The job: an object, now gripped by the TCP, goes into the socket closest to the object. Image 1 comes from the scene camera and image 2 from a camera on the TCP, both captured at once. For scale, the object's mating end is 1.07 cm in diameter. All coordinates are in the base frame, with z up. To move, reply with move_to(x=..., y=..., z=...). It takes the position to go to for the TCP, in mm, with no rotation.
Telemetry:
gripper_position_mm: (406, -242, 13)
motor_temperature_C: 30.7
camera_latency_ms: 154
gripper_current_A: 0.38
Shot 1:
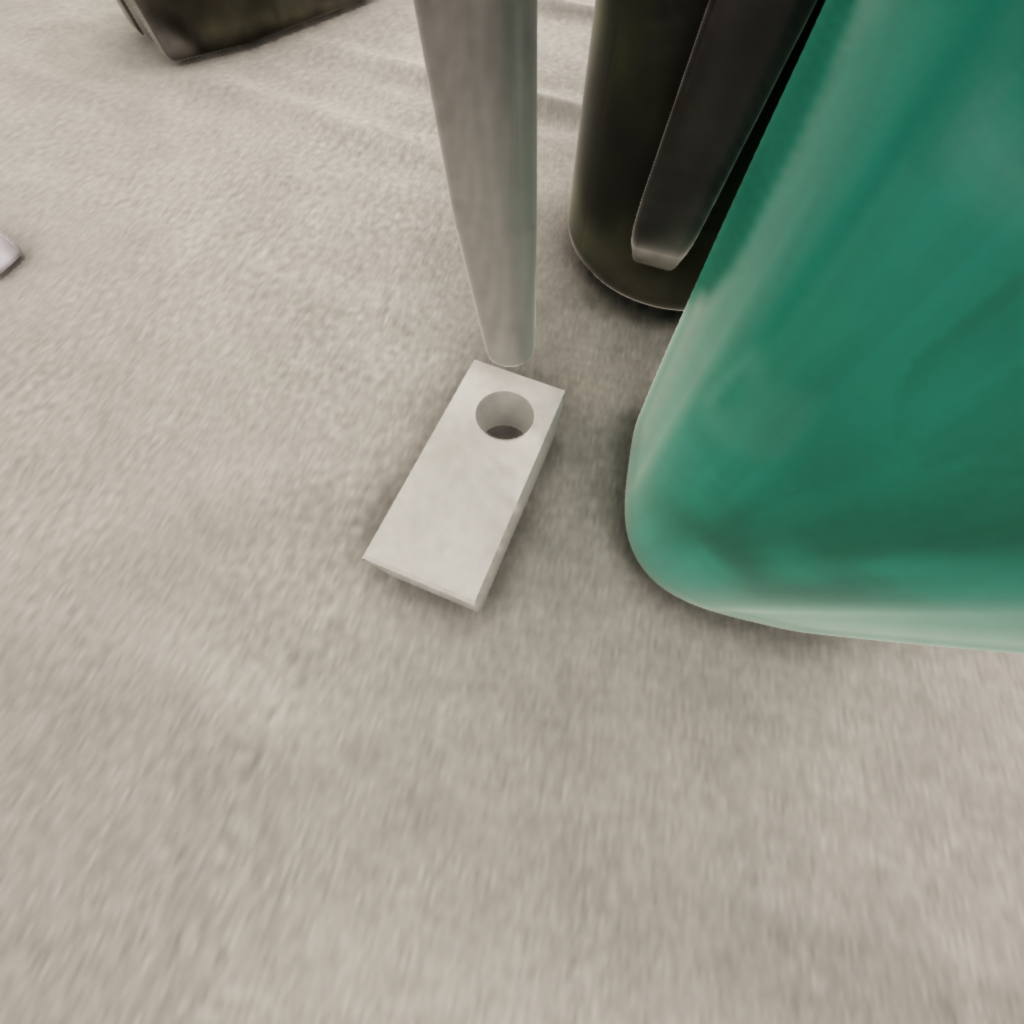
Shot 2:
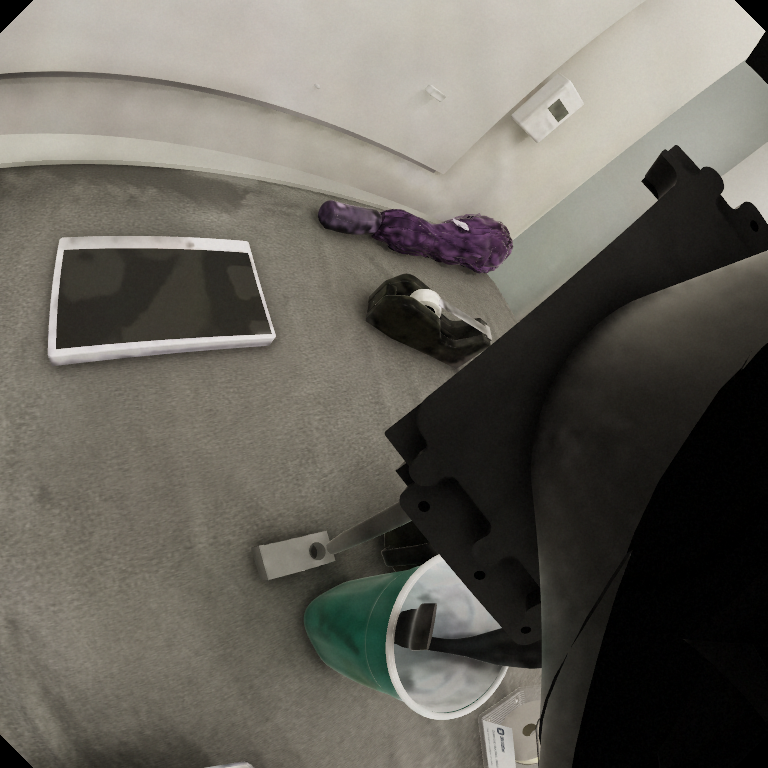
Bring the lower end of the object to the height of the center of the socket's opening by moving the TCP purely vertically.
move_to(x=406, y=-242, z=-2)
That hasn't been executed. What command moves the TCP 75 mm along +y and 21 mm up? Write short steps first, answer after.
Now at (406, -242, 13)
Move by (0, 75, 21)
x: 406 + 0 = 406
y: -242 + 75 = -167
z: 13 + 21 = 34
So: move_to(x=406, y=-167, z=34)
